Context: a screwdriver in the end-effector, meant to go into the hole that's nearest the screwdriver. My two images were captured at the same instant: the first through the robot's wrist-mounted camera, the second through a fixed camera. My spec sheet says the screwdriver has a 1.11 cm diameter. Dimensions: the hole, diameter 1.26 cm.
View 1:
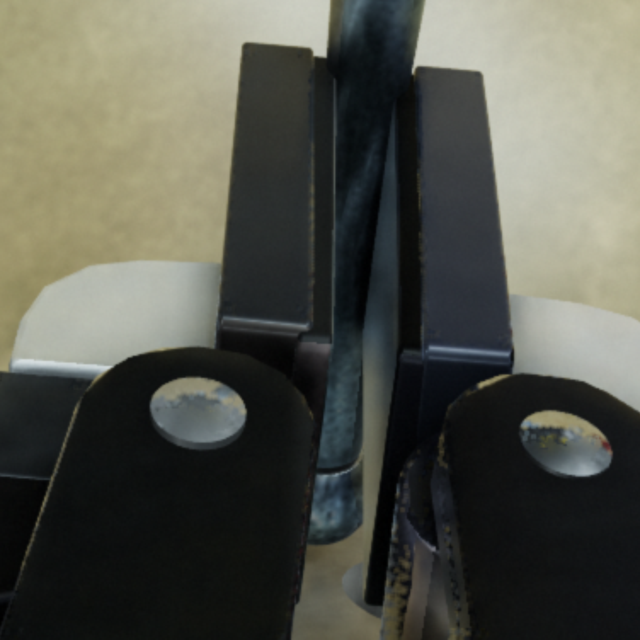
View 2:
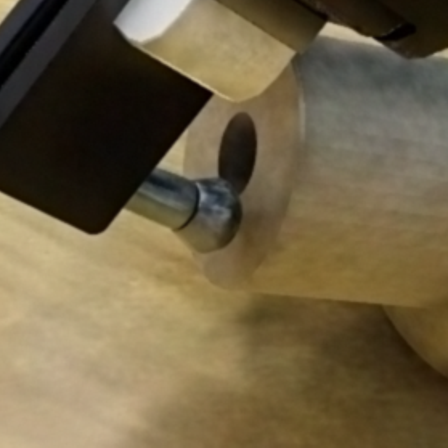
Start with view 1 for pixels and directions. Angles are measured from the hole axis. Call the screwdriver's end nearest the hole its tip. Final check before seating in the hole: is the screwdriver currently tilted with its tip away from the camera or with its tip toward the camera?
It is tilted with its tip 16° away from the camera.

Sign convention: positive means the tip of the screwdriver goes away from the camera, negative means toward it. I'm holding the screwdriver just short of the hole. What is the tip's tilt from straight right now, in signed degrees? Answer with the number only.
16

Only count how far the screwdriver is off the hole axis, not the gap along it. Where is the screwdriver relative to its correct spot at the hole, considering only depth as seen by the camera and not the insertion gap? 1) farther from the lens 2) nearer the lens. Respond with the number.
1

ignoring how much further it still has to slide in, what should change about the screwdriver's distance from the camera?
make it closer

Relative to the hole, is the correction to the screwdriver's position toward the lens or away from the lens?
Toward the lens

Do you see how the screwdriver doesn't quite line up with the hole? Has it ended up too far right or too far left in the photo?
It's ended up too far left.

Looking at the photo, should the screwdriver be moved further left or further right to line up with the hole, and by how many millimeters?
Further right, 10.0 mm

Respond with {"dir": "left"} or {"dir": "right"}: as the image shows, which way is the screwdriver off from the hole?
{"dir": "left"}
